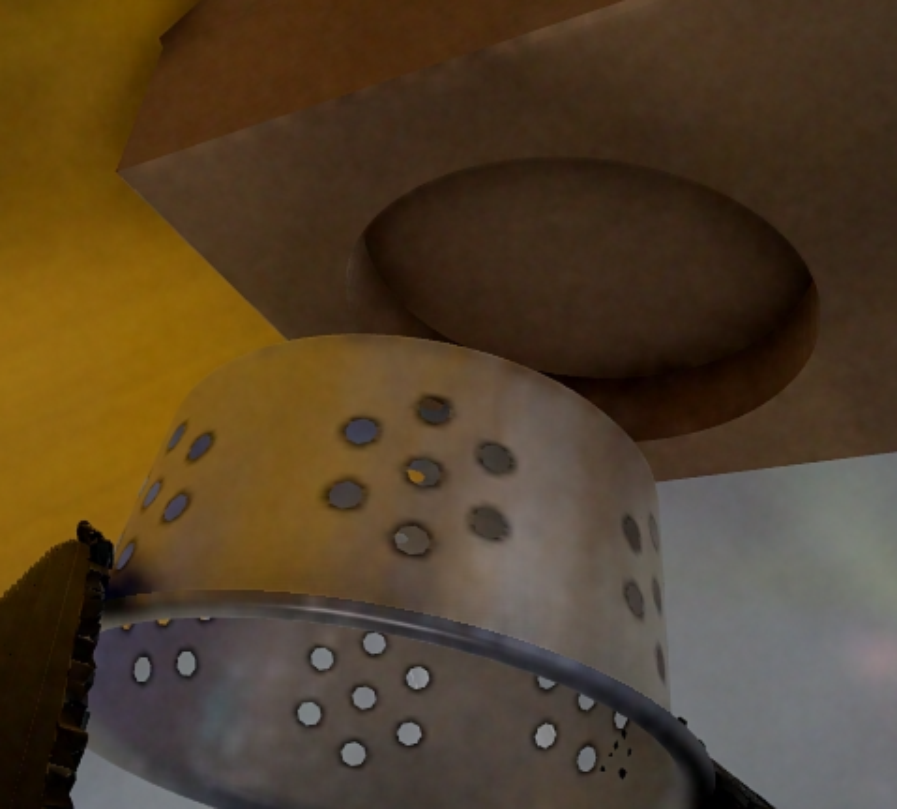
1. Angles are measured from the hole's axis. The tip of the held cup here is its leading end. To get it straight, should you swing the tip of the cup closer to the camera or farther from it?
closer
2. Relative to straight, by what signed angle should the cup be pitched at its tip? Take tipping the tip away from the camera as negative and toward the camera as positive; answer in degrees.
+1.6°
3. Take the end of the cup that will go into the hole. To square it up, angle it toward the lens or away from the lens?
Toward the lens
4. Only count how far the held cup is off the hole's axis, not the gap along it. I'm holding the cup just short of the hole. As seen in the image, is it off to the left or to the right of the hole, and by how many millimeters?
To the left, 18.0 mm
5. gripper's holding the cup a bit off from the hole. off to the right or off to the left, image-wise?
to the left
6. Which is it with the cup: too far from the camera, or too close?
Too close to the camera, 9.4 mm.
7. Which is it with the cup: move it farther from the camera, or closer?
Move it farther from the camera, 9.4 mm.
